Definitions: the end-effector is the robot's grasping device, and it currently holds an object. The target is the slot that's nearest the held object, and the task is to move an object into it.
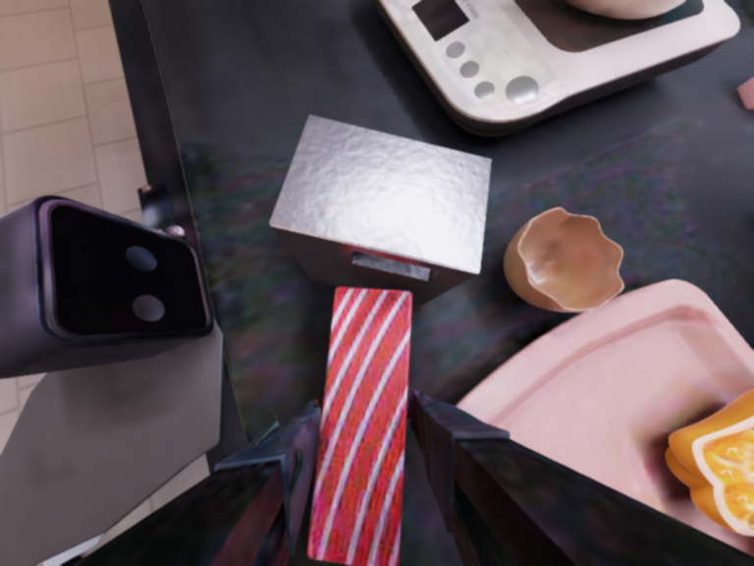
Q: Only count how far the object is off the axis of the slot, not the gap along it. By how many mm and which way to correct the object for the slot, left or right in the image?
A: 4.2 mm right
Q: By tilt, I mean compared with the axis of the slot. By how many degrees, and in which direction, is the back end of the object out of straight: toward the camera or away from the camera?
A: 5.2°, away from the camera
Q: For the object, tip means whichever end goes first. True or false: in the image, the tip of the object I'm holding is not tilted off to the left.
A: False
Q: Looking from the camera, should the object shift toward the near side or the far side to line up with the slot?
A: Near side
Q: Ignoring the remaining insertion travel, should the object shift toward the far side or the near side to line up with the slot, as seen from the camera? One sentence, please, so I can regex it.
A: It should shift toward the near side.
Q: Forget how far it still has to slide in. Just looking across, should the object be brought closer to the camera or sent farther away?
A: closer
